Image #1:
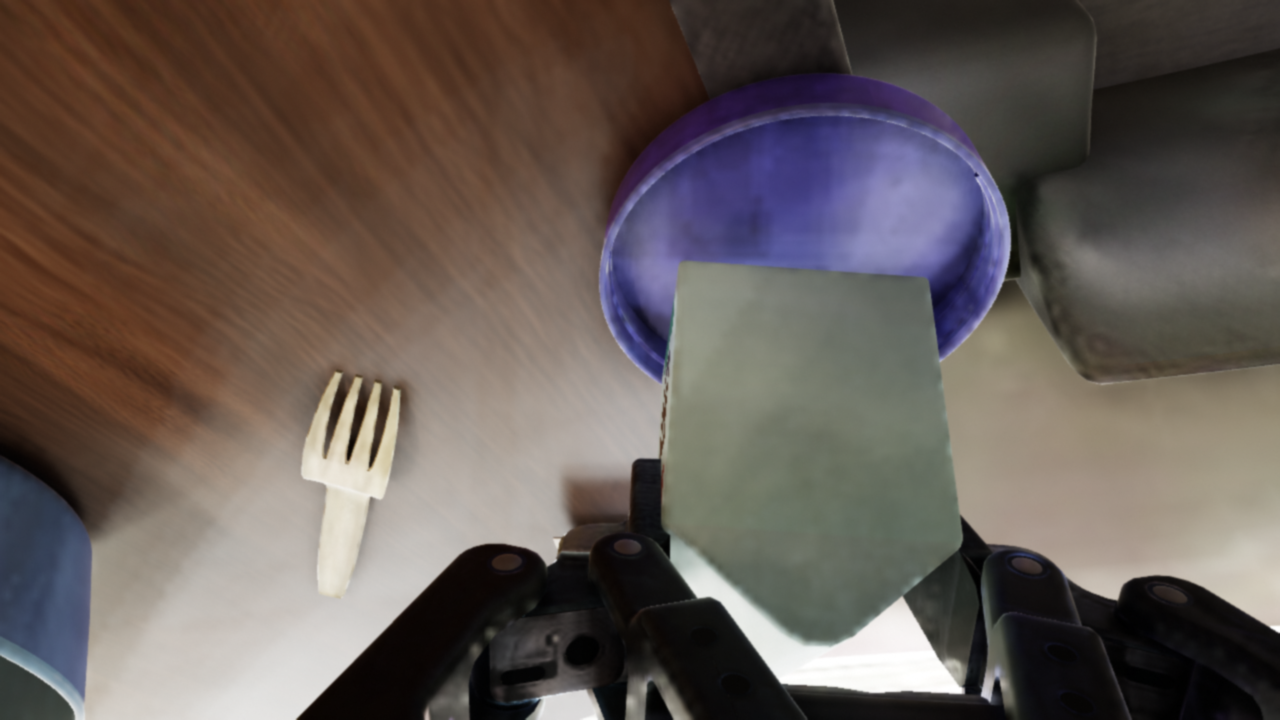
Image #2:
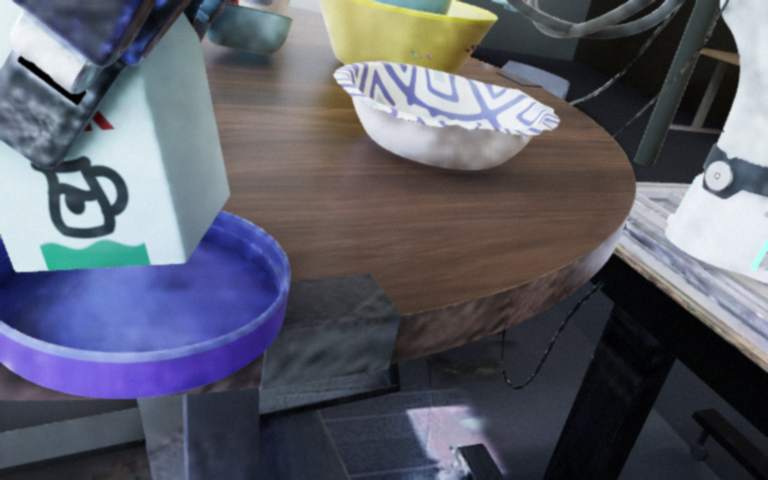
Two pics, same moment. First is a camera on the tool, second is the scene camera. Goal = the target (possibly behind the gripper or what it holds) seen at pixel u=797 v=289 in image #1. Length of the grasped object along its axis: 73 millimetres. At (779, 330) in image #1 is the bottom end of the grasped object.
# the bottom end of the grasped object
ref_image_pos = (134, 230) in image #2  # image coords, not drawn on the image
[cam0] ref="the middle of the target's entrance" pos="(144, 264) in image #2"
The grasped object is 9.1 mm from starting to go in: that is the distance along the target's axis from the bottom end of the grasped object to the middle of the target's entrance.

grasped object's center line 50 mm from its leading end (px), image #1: (785, 545)
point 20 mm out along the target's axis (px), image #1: (807, 351)
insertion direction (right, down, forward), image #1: [0.04, -0.73, 0.68]
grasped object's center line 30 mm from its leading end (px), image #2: (108, 140)
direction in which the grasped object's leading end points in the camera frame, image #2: [0.08, 0.89, 0.44]
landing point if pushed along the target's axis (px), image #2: (134, 255)
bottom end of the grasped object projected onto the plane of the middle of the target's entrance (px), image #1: (776, 303)
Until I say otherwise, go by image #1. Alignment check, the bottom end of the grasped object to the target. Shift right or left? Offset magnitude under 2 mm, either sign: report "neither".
right
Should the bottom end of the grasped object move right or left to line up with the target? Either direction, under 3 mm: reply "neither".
right
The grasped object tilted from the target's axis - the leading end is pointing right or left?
right
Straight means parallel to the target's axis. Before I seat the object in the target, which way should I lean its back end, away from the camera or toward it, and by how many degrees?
Toward the camera, by 14 degrees.
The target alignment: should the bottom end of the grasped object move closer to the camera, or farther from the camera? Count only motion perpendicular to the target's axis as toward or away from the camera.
closer
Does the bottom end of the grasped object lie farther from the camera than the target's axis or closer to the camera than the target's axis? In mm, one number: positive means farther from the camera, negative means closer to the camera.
3
